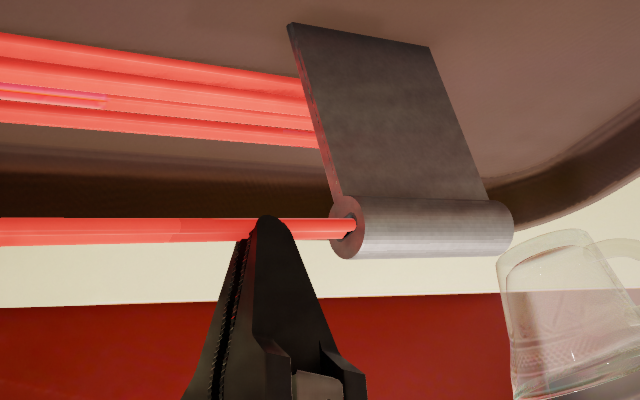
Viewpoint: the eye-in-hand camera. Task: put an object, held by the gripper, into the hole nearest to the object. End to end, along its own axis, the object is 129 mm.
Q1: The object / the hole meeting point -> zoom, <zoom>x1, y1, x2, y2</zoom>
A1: <zoom>290, 190, 400, 300</zoom>
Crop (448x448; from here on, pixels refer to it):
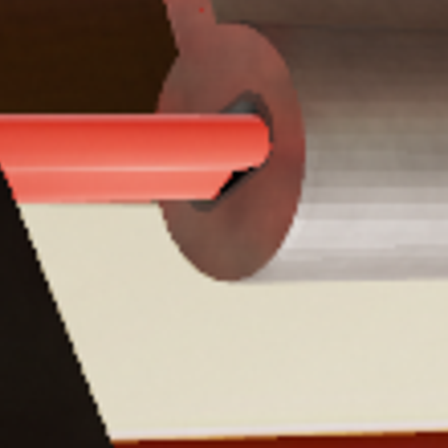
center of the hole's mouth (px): (226, 152)
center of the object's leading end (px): (228, 157)
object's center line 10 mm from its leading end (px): (86, 158)
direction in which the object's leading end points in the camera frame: [0.74, 0.02, 0.67]
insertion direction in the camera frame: [0.83, 0.03, 0.56]
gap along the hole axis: 3.0 mm
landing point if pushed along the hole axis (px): (274, 157)
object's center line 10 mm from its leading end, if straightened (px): (69, 156)

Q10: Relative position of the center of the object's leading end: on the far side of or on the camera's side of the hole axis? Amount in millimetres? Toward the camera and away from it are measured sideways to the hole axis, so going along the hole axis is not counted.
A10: 4.3 mm to the camera's side

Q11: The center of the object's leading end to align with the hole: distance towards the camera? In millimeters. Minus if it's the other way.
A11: -4.3

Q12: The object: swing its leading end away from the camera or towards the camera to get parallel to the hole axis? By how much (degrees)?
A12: 8° towards

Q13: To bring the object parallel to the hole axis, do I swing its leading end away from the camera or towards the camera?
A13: towards

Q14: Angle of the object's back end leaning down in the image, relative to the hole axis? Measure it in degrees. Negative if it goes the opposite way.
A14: 1
